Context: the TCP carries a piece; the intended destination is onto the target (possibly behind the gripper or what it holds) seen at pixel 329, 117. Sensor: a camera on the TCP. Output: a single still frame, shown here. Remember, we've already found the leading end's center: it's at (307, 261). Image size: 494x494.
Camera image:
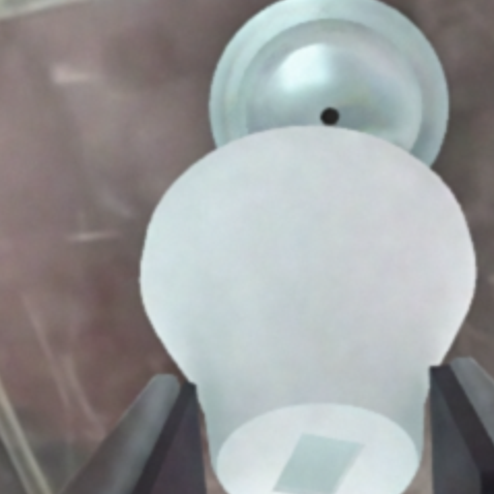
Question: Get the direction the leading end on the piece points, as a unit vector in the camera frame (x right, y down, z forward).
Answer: [-0.04, -0.46, 0.89]
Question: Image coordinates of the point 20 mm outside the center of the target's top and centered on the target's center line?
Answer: (332, 146)
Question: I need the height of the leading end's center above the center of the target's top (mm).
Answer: 30.9 mm
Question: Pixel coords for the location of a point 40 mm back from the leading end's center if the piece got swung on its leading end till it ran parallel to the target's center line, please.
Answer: (307, 378)
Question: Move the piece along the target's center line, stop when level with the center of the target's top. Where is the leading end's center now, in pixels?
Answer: (307, 200)
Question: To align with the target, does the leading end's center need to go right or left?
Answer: right
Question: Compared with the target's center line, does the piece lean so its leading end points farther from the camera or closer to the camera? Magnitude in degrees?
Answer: closer, 14.6°
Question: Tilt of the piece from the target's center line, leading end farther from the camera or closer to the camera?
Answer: closer
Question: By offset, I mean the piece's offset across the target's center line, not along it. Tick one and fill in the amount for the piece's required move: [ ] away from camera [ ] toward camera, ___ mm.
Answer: Toward camera, 18.0 mm
